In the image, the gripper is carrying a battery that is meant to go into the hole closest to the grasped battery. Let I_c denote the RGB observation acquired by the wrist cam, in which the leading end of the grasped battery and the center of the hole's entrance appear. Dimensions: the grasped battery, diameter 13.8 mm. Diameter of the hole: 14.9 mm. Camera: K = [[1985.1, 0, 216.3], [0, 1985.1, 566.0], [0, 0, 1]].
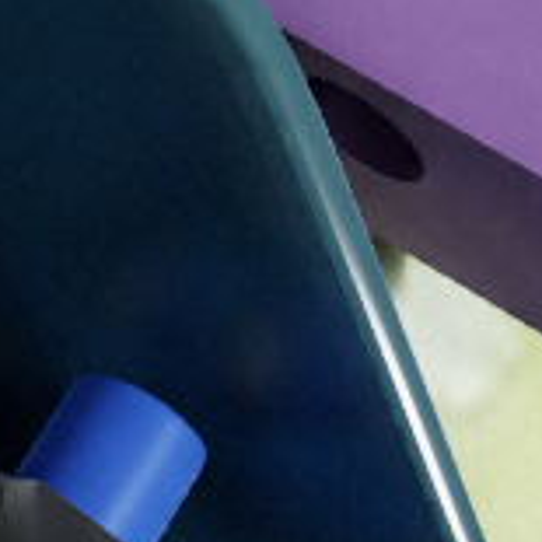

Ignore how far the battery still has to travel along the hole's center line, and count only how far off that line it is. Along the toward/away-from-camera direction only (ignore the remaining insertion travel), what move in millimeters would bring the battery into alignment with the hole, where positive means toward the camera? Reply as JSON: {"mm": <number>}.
{"mm": -2.1}
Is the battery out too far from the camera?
No
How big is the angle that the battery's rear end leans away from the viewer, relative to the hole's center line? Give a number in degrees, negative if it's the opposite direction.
-11
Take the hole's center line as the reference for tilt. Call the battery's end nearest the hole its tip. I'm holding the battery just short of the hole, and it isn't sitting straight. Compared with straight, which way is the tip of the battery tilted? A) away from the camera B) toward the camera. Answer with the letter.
A
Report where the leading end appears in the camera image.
[149, 405]
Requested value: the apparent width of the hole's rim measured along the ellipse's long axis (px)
161 px
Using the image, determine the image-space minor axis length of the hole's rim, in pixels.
53 px
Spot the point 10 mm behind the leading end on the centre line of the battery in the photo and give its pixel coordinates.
[94, 495]
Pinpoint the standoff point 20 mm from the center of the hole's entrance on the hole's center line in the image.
[233, 298]
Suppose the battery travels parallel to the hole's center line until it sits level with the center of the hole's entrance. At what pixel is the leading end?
[360, 122]
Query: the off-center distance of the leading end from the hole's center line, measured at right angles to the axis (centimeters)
0.21 cm
